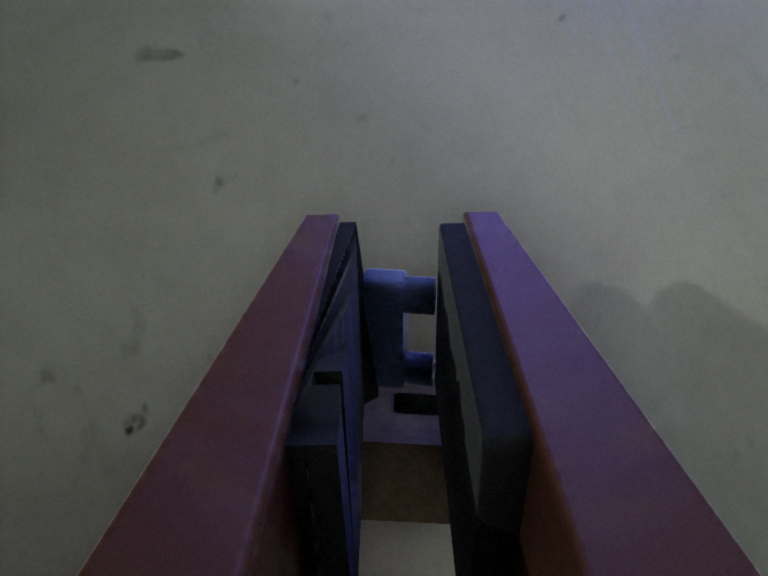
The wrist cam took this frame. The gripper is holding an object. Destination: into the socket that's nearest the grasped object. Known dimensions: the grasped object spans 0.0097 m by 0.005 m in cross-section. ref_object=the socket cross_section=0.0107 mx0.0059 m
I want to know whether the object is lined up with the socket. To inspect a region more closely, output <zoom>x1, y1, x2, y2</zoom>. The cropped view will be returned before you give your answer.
<zoom>210, 220, 530, 540</zoom>
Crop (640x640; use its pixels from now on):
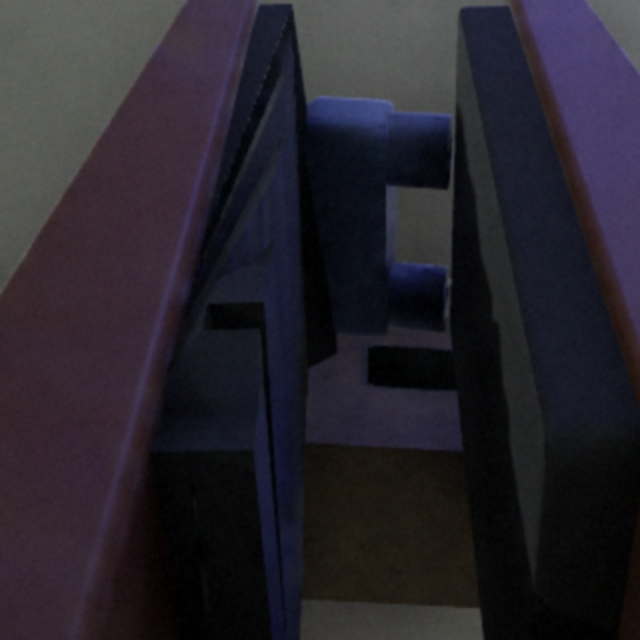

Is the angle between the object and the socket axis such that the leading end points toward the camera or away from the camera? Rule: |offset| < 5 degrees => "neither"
Away

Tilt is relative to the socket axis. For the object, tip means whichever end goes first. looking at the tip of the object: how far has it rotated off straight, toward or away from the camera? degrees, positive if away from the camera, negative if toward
+12°

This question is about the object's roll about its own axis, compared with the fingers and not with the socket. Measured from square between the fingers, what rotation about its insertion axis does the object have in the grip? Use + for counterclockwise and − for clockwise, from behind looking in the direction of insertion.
-8°

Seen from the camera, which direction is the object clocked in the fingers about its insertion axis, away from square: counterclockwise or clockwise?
clockwise

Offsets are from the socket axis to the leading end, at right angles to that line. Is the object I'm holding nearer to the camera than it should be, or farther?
It's nearer than it should be.

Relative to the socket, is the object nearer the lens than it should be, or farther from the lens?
Nearer

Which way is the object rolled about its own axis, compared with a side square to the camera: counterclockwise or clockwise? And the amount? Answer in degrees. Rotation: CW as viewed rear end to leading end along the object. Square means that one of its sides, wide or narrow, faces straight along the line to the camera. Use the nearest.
Clockwise, 9 degrees

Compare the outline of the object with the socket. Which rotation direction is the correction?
Counterclockwise
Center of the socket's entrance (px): (429, 368)
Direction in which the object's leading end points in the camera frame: [0.03, 0.84, 0.54]
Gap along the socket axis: 9.0 mm

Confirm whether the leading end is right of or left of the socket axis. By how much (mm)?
Left, 4.3 mm

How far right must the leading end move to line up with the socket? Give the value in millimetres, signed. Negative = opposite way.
4.3

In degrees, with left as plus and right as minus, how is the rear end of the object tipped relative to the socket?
+5°

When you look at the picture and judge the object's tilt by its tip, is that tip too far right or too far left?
The tip is too far right.
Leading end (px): (379, 323)
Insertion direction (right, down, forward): [-0.08, 0.93, 0.37]
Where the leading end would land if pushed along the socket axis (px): (368, 424)
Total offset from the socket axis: 9.6 mm
